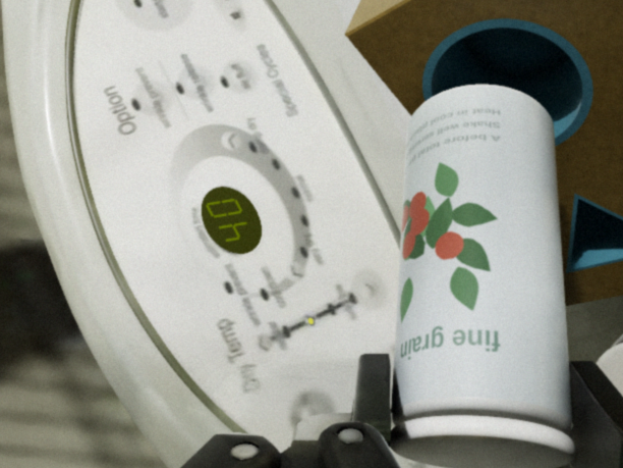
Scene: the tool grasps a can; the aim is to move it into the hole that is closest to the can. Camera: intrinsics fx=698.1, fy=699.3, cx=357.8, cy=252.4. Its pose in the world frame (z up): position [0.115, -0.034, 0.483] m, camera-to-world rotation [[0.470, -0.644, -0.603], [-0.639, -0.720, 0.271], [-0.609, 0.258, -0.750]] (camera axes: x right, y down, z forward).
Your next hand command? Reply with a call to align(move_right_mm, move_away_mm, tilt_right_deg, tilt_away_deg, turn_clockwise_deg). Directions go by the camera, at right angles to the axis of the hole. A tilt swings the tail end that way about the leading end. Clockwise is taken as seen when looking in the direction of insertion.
align(4.8, -4.7, -10, -11, 0)

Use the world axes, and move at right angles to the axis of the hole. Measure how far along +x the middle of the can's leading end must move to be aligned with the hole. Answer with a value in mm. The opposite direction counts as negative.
+6

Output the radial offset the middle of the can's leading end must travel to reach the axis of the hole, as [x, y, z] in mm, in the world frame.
[6.0, -3.0, 0.0]

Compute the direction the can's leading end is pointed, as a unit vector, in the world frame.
[0.35, 0.71, -0.62]

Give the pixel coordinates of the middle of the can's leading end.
[479, 128]

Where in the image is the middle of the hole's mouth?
[504, 93]

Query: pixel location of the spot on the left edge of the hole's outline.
[431, 79]

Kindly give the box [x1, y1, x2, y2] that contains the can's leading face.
[408, 81, 552, 168]

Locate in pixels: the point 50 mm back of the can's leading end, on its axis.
[476, 288]

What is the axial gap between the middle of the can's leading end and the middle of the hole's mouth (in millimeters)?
12 mm

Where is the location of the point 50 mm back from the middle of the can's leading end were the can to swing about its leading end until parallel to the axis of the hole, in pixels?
[445, 264]

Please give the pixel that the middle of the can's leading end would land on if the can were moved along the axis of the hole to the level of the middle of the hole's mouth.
[485, 103]
